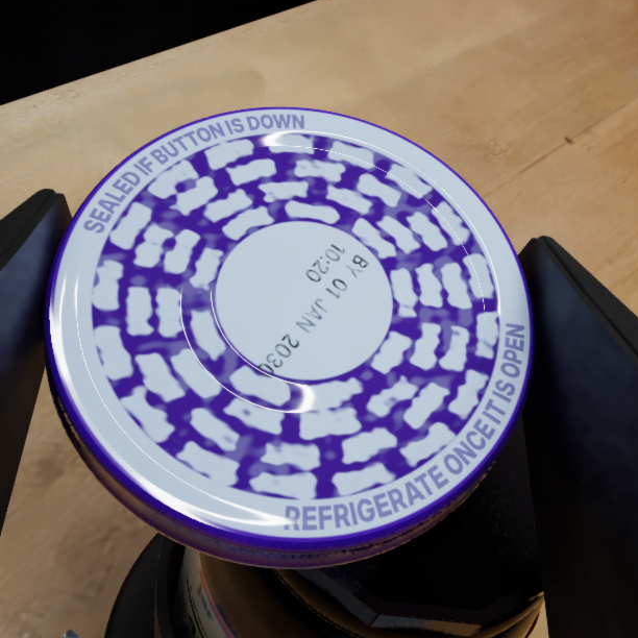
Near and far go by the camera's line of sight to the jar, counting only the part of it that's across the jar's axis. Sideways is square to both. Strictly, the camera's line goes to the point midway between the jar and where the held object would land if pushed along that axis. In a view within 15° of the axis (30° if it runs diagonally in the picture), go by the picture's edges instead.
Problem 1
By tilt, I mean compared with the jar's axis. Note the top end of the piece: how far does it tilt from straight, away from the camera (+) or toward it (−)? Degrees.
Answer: -9°
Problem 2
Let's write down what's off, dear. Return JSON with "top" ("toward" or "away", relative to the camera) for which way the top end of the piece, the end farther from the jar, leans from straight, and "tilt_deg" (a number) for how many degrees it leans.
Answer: {"top": "toward", "tilt_deg": 9}
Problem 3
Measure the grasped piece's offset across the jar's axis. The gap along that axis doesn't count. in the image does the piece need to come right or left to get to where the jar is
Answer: right
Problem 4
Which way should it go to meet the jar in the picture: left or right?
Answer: Right
